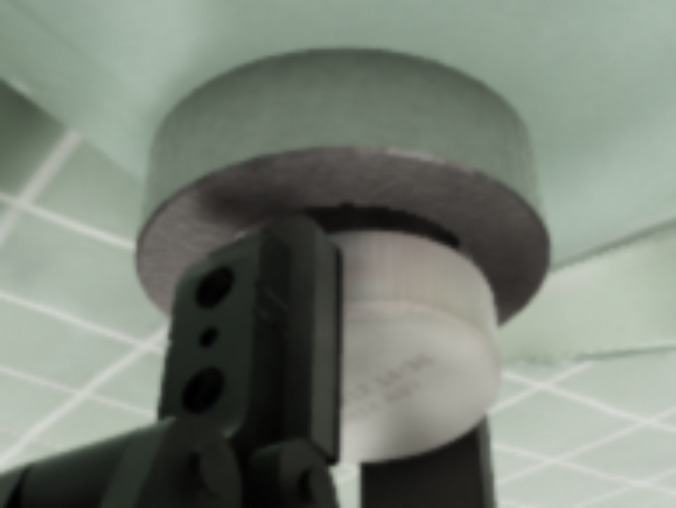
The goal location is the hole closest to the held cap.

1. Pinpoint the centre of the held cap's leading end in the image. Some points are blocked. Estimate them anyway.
(365, 316)
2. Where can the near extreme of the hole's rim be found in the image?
(340, 204)
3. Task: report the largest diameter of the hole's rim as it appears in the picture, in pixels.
259 px
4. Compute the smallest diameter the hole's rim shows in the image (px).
134 px
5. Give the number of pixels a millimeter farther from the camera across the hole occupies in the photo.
3.1
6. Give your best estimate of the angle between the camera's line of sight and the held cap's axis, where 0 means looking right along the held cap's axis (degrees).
51.9 degrees
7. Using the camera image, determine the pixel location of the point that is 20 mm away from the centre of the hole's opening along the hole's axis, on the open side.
(344, 389)
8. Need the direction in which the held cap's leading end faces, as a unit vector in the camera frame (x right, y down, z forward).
[0.04, -0.69, 0.72]
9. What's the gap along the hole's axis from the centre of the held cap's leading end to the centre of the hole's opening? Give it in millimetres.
7 mm
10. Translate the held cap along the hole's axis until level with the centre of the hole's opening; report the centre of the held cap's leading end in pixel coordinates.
(364, 278)
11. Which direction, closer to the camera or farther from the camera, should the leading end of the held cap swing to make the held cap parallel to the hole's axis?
closer
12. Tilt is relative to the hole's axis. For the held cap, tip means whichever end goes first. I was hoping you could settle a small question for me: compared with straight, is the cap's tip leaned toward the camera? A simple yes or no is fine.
No
